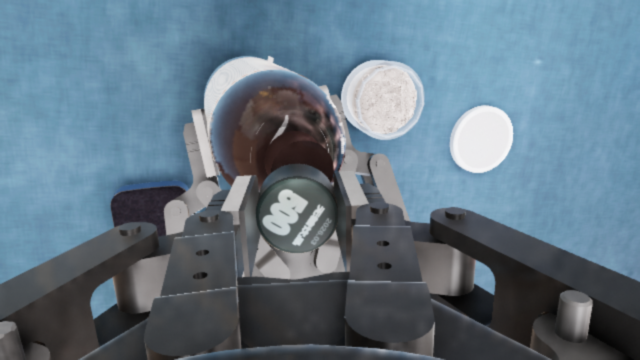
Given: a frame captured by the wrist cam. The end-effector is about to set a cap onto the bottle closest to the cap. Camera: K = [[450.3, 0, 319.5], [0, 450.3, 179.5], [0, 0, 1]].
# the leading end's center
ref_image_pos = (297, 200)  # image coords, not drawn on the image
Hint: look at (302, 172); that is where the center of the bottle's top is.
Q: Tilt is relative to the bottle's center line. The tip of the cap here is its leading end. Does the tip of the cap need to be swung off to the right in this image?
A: No.

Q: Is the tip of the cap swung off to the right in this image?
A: Yes.

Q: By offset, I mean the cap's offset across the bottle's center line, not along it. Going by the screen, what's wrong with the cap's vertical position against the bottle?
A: It's low

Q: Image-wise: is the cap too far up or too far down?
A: Too far down

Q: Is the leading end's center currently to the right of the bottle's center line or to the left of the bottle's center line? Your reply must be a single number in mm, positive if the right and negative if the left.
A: -3.5

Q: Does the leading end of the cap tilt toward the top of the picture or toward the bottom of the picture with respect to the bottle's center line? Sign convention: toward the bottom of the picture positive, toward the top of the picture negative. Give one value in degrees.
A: -1
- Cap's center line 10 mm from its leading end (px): (297, 210)
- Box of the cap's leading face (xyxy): [258, 163, 334, 234]
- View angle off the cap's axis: 22°
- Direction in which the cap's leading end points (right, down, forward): [-0.05, -0.32, 0.94]
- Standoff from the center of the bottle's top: 5.1 mm
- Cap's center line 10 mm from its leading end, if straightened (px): (303, 210)
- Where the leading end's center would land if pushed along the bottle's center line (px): (294, 195)
